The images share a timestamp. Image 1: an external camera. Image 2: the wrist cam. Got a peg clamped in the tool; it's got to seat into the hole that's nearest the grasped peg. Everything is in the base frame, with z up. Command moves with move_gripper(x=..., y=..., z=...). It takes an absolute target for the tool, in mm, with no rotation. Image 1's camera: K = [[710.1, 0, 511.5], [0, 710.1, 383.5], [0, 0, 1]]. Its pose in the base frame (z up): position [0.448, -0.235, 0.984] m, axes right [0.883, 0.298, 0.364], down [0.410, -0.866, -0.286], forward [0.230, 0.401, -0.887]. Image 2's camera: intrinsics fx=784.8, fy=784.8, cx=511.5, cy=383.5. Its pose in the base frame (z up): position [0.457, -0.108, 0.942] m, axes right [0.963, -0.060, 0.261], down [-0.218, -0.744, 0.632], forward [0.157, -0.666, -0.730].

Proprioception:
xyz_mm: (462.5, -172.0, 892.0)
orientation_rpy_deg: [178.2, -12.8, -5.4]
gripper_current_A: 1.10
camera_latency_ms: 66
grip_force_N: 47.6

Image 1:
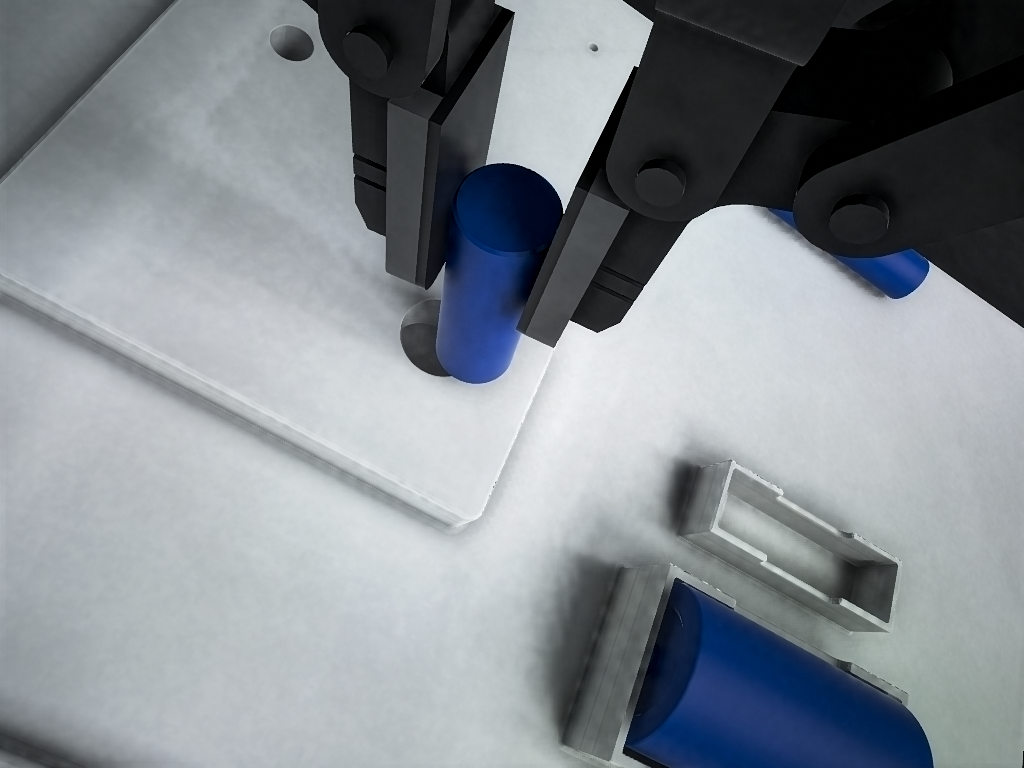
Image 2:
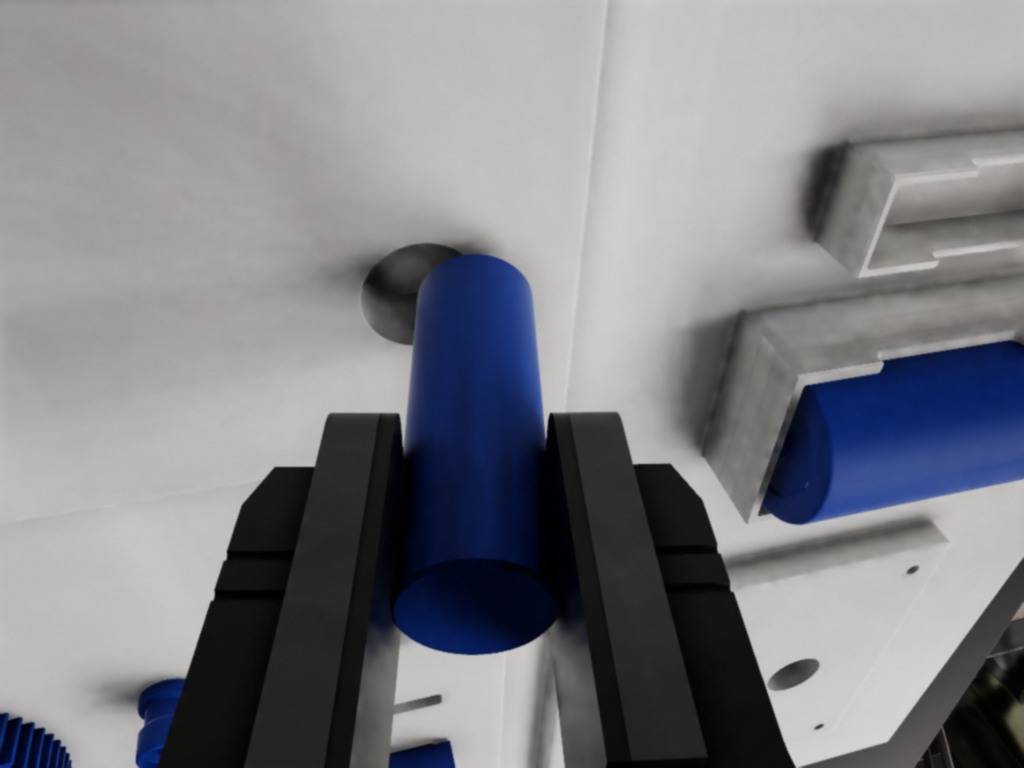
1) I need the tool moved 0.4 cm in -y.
move_gripper(x=462.5, y=-176.0, z=892.0)
